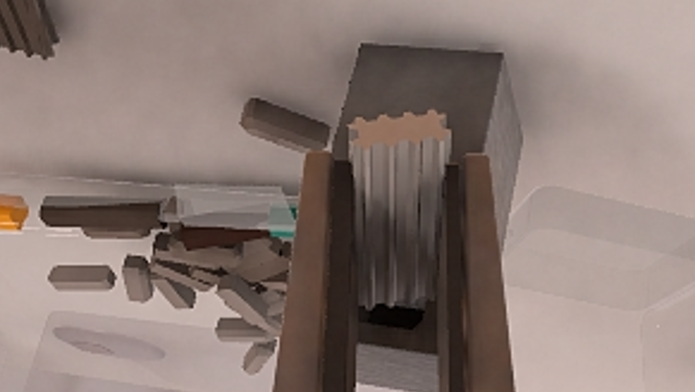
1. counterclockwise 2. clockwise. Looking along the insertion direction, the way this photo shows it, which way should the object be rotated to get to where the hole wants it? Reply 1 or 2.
2

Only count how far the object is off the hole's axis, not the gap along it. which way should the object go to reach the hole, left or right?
left

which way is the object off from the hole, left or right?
right

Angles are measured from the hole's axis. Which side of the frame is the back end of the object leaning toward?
Right

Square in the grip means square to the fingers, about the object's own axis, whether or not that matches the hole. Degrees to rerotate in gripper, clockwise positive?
+10.6°

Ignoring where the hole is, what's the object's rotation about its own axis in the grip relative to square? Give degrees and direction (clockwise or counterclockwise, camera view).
10.6° counterclockwise

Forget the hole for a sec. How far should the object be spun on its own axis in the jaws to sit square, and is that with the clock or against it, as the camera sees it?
10.6 degrees with the clock

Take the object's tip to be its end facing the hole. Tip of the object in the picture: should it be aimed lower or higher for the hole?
higher

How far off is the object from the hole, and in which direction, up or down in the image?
2.9 mm down

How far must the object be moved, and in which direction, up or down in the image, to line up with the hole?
2.9 mm up

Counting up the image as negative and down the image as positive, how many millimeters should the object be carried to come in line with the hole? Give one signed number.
-2.9 mm
